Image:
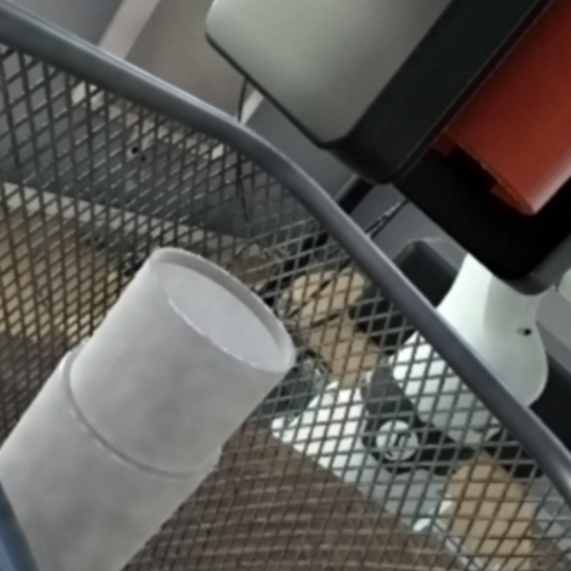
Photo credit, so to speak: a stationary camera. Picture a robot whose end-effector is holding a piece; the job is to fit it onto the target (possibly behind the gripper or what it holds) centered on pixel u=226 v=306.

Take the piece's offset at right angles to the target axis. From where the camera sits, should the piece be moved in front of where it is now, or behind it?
behind
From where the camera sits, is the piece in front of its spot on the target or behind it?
in front
